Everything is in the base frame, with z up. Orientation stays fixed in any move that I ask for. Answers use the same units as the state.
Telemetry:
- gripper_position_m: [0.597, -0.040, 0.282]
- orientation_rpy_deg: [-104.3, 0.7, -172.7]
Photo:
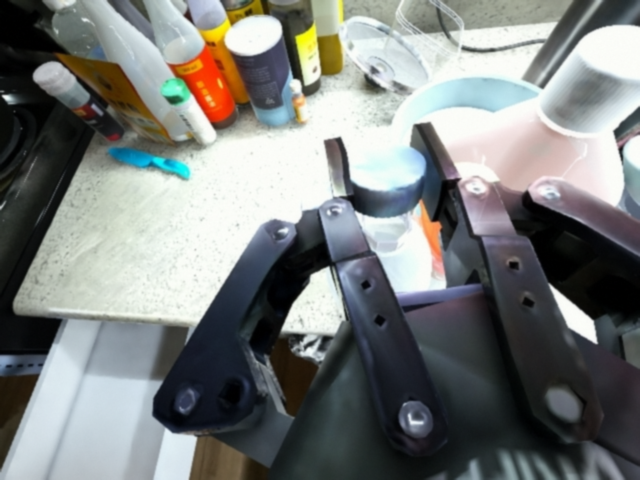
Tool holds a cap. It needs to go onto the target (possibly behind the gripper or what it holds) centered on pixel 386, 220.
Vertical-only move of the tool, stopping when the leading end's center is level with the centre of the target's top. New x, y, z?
[0.597, -0.040, 0.254]

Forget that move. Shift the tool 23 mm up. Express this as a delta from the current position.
[0.000, 0.000, 0.023]
